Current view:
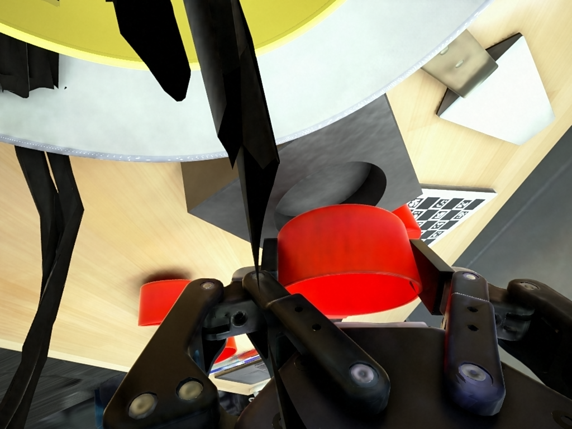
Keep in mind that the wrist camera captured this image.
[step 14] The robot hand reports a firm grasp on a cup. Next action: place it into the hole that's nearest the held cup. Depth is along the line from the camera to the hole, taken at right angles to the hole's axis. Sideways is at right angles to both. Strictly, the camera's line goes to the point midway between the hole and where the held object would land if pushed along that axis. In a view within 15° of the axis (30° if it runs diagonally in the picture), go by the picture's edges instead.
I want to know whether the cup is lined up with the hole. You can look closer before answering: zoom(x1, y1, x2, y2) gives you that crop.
zoom(170, 70, 420, 320)
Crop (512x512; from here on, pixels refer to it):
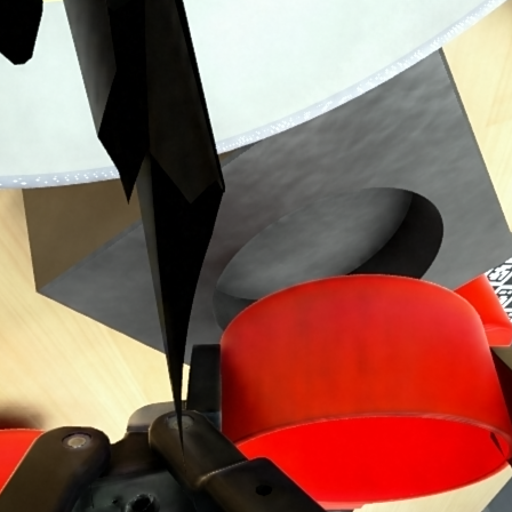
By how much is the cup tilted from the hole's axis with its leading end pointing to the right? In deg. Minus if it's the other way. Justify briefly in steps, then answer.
Leading end at (346, 340)
30 mm back along its center line: (358, 446)
If it were straight, that would be at (392, 439)
The difference has a component of 33.9 px to the left
At about 4.01 px/mm, that's 33.9 / 4.01 = 8.5 mm
Its rear end leans asin(8.5 / 30) = 16° that way, so its leading end points to the right
Final answer: 16
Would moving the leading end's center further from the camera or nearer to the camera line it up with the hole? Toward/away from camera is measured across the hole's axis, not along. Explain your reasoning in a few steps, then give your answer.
Leading end at (346, 340), hole at (329, 277)
Gap along the axis ≈ 28.2 mm
Pushed straight in, it lands at (310, 263)
Its miss has a component of 20.7 px nearer to the camera
Scale that way ≈ 1.75 px/mm
Offset = 20.7 / 1.75 = 11.8 mm
Final answer: Further
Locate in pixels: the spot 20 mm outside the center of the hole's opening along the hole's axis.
(353, 329)
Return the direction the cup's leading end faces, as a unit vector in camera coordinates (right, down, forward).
[-0.01, -0.85, 0.53]
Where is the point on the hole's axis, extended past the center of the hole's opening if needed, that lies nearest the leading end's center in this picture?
(364, 352)
